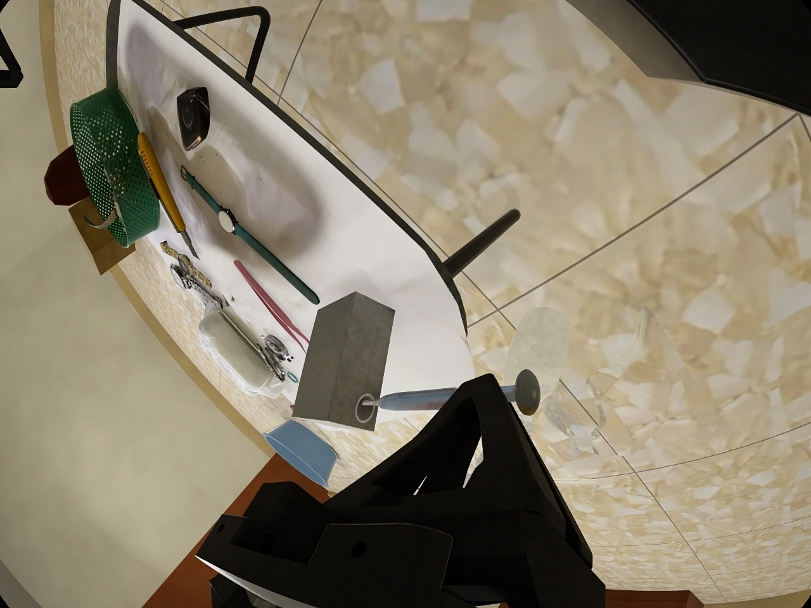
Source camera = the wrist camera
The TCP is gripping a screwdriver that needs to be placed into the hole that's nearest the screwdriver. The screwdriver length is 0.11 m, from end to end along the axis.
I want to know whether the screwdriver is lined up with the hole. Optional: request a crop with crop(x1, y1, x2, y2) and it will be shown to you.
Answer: crop(320, 350, 420, 450)
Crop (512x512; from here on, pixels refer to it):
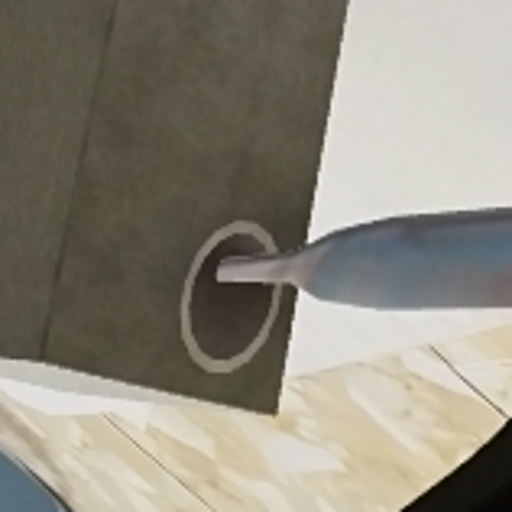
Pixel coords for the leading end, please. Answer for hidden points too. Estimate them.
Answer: (220, 269)
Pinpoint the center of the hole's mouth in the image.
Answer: (232, 296)
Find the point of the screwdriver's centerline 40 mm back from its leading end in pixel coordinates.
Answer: (443, 264)
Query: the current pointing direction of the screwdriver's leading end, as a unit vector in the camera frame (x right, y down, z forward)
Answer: [-0.63, 0.24, 0.74]
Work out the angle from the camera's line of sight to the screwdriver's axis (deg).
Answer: 32 degrees
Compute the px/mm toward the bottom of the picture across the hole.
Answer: 8.6
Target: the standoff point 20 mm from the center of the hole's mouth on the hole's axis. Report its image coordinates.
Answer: (337, 297)
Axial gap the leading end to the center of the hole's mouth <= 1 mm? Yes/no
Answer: yes
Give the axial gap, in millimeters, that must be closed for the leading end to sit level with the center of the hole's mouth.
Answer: 0 mm
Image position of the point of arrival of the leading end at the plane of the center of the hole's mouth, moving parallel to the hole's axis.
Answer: (220, 269)
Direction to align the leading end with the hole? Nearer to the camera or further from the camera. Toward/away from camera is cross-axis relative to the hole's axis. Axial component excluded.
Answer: further
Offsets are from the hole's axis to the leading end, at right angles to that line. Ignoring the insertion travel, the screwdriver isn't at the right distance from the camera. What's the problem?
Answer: It's too close to the camera.
